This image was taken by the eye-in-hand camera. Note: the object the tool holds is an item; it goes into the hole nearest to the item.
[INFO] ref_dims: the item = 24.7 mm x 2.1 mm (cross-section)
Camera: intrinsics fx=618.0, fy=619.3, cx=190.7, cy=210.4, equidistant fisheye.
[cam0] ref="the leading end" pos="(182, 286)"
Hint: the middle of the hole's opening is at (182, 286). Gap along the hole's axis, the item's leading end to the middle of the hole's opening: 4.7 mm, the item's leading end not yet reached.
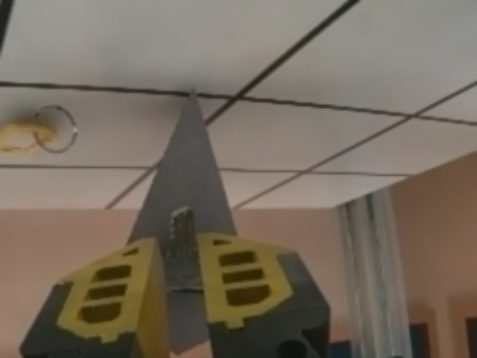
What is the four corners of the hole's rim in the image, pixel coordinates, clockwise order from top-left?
(144, 278), (220, 282), (219, 294), (143, 290)

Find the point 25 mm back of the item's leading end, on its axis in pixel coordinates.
(181, 254)

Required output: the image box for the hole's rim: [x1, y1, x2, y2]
[143, 278, 220, 294]

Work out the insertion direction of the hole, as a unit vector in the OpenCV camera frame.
[-0.03, 0.21, 0.98]

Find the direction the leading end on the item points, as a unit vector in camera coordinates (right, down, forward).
[-0.01, 0.51, 0.86]

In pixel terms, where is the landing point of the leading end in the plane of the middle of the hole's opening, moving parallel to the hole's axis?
(182, 287)

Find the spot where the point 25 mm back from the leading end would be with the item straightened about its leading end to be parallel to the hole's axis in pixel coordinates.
(183, 279)

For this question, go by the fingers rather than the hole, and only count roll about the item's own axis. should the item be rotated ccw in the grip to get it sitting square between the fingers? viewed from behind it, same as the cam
no

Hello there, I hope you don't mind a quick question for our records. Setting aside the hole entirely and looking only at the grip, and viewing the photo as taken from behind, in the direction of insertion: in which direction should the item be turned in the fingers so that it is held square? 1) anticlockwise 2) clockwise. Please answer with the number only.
2

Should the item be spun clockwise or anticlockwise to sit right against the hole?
clockwise

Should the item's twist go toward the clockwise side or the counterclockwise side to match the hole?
clockwise

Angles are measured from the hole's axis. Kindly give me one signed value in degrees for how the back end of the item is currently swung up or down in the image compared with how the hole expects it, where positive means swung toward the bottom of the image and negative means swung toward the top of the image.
-19°

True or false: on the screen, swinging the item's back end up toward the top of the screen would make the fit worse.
True
